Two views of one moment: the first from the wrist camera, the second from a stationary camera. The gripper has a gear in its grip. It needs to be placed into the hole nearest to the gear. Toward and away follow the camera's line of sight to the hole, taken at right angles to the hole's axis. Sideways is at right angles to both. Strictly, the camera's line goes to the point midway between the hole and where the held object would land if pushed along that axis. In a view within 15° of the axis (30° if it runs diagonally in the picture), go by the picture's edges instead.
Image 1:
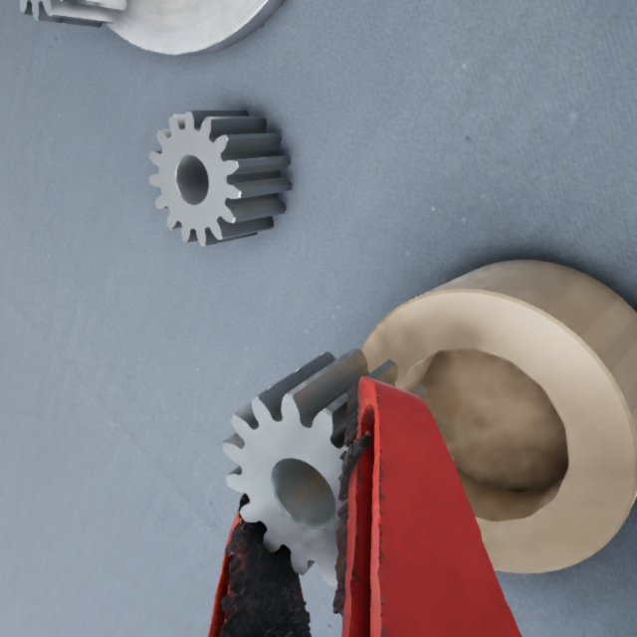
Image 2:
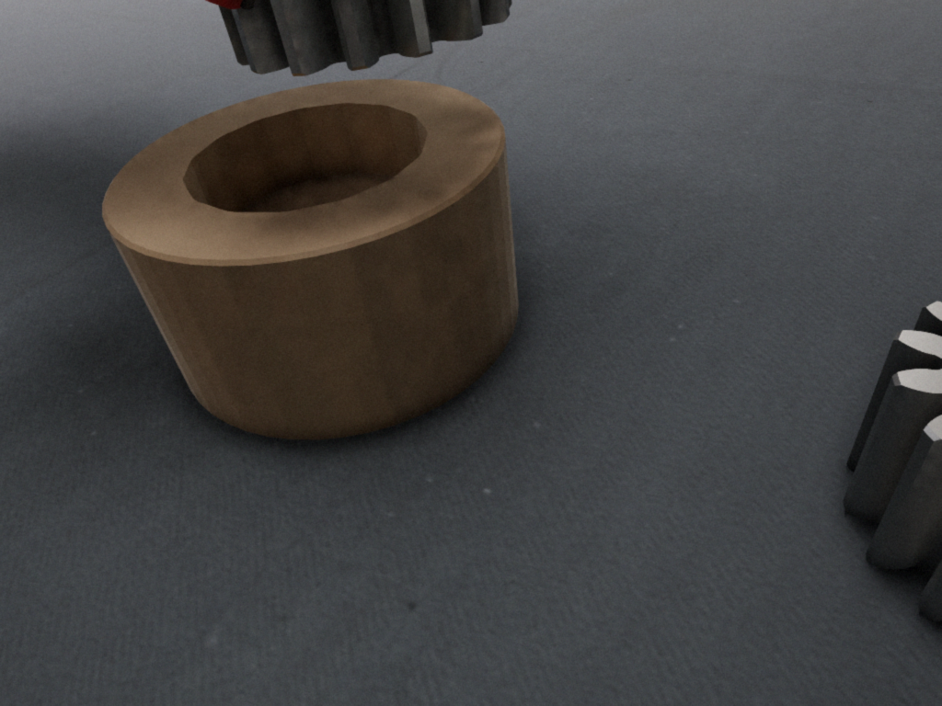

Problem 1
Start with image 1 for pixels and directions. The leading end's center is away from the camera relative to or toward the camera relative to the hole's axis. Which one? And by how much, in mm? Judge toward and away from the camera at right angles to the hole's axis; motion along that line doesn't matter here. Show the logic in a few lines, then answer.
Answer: Image 1: leading end at [367, 435], hole at [473, 436]
Image 2: leading end at [375, 32], hole at [306, 151]
Let g be the gap along the axis, d the offset away from image 1's camera, and s the offset downward in image 1
s ≈ -15.3 mm
In image 1 it looks 17.1 mm out along the axis: 0.57 g + 0.82 d + 0.07 s = 17.1
In image 2 it looks 14.7 mm out along the axis: 0.93 g + 0.18 d + 0.33 s = 14.7
Solving: g = 19.6 mm, d = 8.5 mm
So: away, 8.5 mm

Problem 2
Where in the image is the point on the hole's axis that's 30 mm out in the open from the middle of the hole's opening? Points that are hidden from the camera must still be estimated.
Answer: [412, 494]

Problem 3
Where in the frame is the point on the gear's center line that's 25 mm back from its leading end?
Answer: [303, 493]

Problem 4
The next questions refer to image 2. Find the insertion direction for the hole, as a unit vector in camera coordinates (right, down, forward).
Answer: [0.11, 0.75, 0.65]

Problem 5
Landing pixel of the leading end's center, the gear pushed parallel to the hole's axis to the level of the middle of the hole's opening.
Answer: [398, 152]

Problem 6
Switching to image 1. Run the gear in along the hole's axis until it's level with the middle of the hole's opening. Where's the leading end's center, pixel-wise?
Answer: [409, 404]

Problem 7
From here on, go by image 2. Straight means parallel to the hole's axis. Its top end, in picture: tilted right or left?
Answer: left

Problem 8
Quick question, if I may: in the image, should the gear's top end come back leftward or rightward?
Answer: It should come back 2° rightward.

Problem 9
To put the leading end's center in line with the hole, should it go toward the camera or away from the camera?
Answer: away

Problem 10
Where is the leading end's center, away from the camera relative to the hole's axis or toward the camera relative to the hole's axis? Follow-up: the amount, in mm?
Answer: toward, 8.3 mm
